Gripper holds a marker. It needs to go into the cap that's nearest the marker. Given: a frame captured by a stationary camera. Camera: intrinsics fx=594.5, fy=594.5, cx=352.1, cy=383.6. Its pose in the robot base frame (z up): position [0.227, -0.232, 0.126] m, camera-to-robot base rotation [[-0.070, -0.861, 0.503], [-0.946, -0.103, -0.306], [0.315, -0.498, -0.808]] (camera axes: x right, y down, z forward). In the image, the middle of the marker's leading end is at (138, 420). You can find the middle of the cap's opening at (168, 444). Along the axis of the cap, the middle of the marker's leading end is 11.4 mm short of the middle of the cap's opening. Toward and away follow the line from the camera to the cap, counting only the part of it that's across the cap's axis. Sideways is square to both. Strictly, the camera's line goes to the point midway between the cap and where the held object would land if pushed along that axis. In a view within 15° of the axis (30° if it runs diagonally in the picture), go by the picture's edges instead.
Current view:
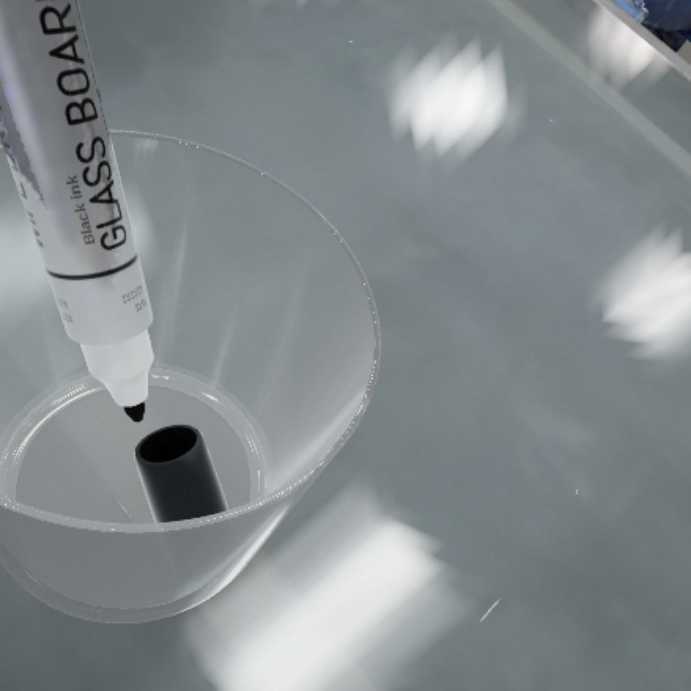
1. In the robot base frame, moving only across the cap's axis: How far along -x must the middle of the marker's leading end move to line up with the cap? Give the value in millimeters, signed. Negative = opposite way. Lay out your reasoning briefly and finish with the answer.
Move right ≈ 4.3 mm, along [0.37, -0.91, 0.18]
Move farther from the camera ≈ 4.9 mm, along [0.80, 0.22, -0.56]
x: 4.3 × 0.37 + 4.9 × 0.8 = 5.5 mm
=> -5.5

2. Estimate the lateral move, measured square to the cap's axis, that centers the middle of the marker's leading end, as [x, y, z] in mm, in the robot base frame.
[5.6, -2.9, -2.0]

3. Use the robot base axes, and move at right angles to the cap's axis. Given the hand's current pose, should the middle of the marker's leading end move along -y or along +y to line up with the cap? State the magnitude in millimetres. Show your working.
Move right ≈ 4.3 mm, along [0.37, -0.91, 0.18]
Move farther from the camera ≈ 4.9 mm, along [0.80, 0.22, -0.56]
y: 4.3 × -0.91 + 4.9 × 0.22 = -2.8 mm
=> 2.8 mm -y

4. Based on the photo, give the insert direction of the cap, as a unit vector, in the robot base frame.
[-0.47, -0.35, -0.81]

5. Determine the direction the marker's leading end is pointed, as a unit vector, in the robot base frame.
[-0.40, -0.27, -0.88]

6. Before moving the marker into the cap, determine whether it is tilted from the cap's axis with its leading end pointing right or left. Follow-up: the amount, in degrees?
3° left

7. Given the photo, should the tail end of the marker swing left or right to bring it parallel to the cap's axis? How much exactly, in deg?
3° left

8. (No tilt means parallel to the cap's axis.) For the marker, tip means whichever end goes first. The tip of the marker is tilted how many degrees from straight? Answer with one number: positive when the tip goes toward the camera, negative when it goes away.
-6°

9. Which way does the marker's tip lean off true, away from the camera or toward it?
Away

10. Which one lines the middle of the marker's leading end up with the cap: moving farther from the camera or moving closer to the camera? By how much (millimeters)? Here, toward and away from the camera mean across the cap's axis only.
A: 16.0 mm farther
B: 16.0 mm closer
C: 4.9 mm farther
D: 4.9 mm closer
C

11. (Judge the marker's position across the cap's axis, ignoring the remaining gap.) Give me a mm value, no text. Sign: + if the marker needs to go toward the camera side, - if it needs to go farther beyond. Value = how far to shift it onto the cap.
-4.9
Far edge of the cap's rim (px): (162, 429)
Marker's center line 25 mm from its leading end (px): (109, 319)
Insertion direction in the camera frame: [0.10, 0.84, 0.53]
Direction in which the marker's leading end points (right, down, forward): [0.01, 0.81, 0.59]
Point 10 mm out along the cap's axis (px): (156, 408)
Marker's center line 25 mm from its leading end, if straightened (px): (100, 315)
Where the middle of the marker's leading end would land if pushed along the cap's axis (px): (153, 461)
